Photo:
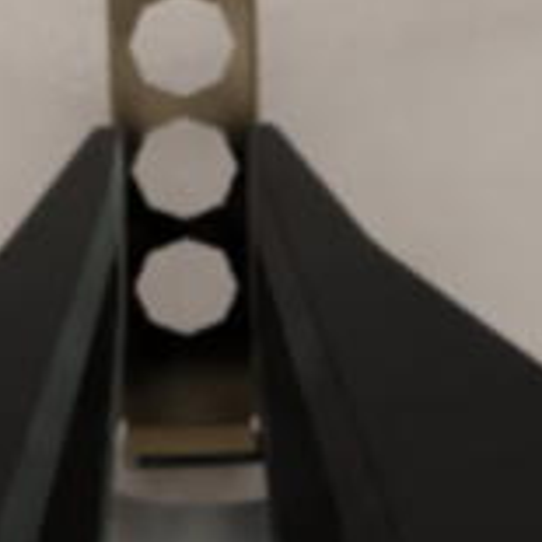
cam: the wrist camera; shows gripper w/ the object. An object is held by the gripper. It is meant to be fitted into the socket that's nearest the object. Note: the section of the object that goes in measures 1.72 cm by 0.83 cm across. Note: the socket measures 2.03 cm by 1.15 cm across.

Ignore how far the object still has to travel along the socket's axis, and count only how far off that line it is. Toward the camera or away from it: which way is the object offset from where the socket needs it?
Toward

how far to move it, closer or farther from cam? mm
farther, 4.3 mm

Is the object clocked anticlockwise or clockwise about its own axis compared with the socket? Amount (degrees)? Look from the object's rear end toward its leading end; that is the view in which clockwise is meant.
0°

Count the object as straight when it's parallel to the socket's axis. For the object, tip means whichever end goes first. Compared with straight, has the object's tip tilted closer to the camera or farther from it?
Farther from the camera.
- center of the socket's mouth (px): (213,448)
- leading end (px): (189,438)
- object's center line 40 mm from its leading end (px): (184,126)
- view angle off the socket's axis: 69°
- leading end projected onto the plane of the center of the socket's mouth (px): (190,461)
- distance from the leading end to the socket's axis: 5.1 mm
